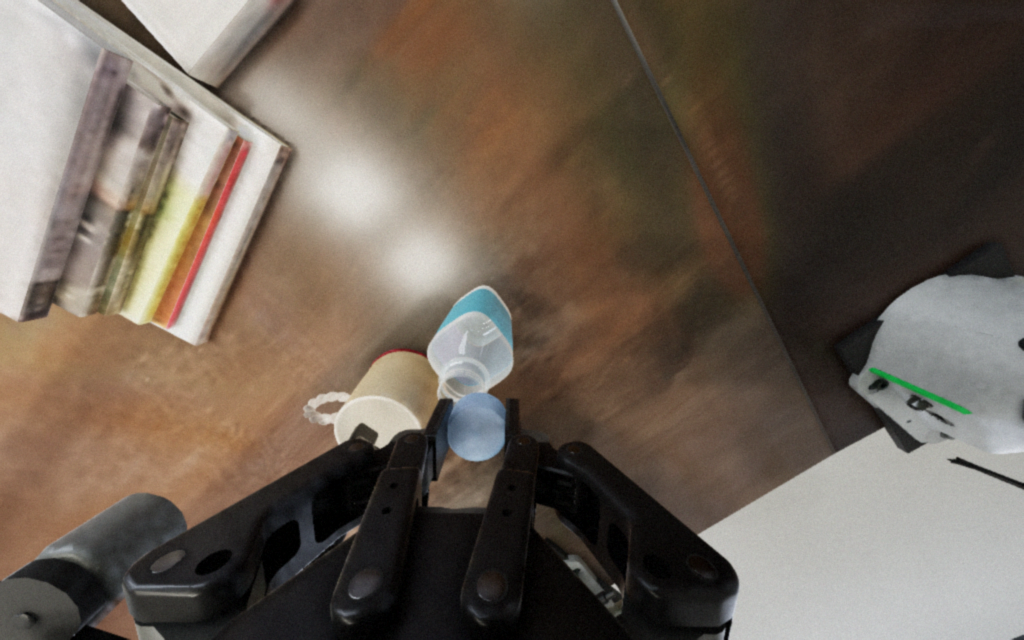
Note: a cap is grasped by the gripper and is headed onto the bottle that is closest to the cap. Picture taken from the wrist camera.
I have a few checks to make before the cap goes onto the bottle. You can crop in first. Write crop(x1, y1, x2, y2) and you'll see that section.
crop(420, 310, 590, 480)
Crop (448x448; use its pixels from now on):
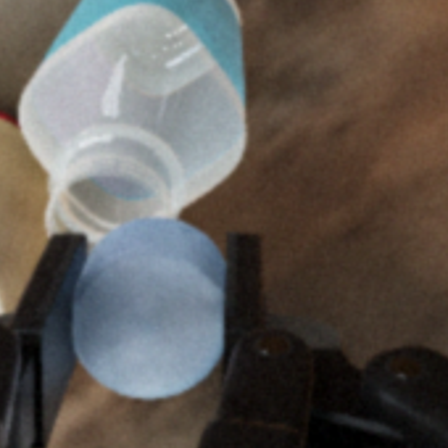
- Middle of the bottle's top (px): [107, 225]
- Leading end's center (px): [156, 288]
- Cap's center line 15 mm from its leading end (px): [149, 323]
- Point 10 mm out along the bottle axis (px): [100, 252]
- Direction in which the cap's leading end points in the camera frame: [-0.02, -0.11, 0.99]
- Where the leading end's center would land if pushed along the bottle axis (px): [160, 256]
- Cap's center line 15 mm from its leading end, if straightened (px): [149, 338]
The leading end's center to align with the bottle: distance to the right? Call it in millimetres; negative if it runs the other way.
-13
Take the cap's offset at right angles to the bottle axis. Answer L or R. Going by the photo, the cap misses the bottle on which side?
R
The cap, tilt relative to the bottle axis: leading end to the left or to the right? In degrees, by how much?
Right, 2°
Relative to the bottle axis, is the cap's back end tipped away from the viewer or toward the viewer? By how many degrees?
Toward, 12°
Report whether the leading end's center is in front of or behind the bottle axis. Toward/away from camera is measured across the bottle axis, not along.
Behind
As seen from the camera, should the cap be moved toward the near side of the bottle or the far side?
near
